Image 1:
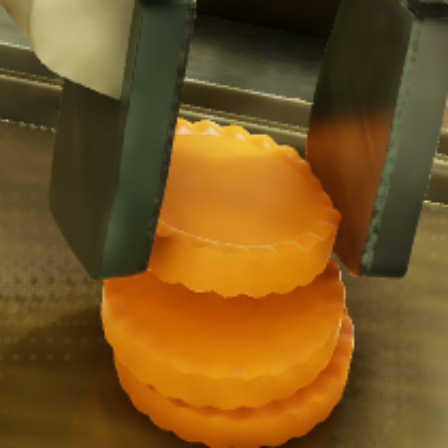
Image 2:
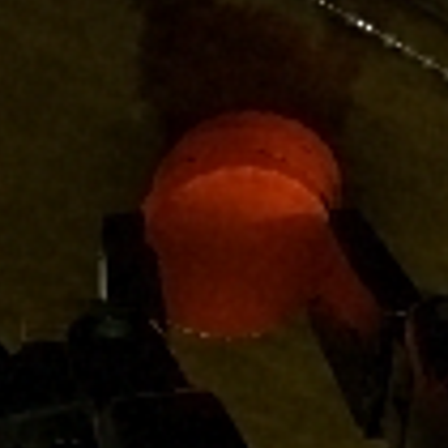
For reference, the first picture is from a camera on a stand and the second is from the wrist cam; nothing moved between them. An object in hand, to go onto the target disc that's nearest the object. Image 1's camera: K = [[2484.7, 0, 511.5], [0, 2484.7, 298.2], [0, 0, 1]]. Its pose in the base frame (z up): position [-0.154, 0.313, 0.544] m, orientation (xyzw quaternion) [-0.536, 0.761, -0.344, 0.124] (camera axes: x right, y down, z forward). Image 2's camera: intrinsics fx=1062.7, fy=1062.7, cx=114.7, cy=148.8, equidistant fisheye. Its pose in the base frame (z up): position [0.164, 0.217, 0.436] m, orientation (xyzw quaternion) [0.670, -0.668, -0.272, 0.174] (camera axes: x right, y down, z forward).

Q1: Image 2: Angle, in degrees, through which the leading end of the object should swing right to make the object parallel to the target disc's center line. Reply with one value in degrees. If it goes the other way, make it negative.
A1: 11
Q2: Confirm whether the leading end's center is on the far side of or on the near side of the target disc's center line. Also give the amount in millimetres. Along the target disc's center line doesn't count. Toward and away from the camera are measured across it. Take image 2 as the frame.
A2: 3.8 mm to the near side
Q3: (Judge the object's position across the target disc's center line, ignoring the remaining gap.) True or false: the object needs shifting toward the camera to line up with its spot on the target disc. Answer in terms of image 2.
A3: False
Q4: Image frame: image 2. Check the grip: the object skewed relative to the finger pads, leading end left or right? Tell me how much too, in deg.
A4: 0 degrees
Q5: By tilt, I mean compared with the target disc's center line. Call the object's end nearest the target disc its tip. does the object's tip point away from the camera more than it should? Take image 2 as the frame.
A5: yes
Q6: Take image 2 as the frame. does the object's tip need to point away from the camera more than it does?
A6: no
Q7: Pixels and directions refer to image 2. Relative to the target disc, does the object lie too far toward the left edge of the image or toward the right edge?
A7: It lies too far toward the left edge.
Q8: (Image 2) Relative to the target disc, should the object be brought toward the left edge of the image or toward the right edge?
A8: It should be brought toward the right edge.
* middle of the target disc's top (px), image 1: (226, 284)
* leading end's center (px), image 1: (211, 227)
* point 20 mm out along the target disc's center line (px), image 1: (241, 180)
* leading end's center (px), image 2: (230, 236)
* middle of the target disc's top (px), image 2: (240, 224)
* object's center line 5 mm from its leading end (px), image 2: (235, 251)
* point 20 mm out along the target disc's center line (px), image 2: (234, 307)
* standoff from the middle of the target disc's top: 7.4 mm
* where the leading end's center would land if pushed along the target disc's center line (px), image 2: (232, 207)
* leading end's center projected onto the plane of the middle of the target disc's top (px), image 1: (206, 265)
